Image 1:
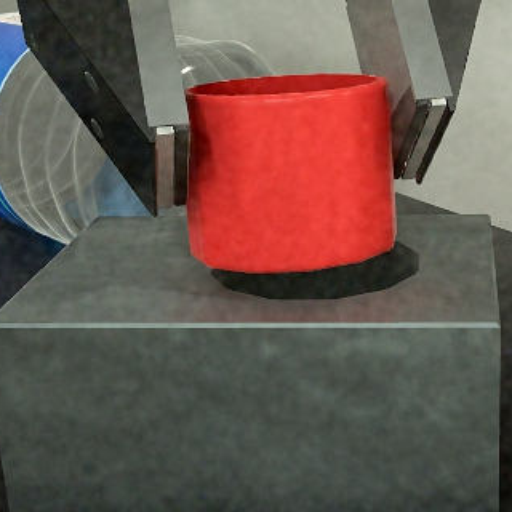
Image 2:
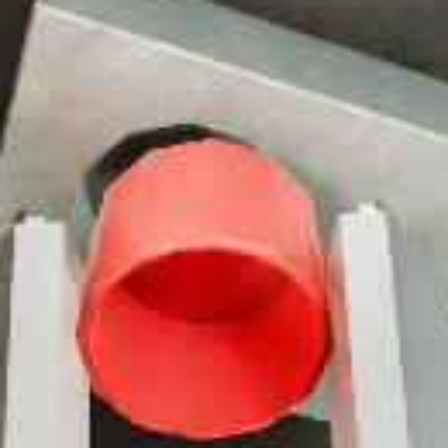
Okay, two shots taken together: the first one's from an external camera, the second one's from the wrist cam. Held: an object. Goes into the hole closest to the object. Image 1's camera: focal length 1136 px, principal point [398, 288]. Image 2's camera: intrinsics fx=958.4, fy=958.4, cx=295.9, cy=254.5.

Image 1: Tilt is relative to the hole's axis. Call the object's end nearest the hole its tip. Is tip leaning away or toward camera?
toward
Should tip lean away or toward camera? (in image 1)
away
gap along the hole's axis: 3.2 mm
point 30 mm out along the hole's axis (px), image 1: [308, 94]
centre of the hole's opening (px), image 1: [316, 263]
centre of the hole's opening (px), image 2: [184, 229]
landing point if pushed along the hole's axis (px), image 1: [296, 266]
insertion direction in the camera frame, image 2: [-0.07, -0.48, 0.87]
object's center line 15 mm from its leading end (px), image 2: [207, 289]
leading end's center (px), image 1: [295, 249]
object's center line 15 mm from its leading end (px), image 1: [288, 164]
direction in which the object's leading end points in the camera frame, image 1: [0.05, 0.96, 0.29]
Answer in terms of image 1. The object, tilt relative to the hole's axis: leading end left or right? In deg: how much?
2° right
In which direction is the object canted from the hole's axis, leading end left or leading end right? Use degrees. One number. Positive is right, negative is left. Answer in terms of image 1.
2
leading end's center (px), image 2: [207, 236]
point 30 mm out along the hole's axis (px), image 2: [177, 329]
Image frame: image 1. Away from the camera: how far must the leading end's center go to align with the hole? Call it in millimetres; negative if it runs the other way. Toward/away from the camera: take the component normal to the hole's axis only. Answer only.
1.0
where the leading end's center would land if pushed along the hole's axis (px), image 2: [207, 227]
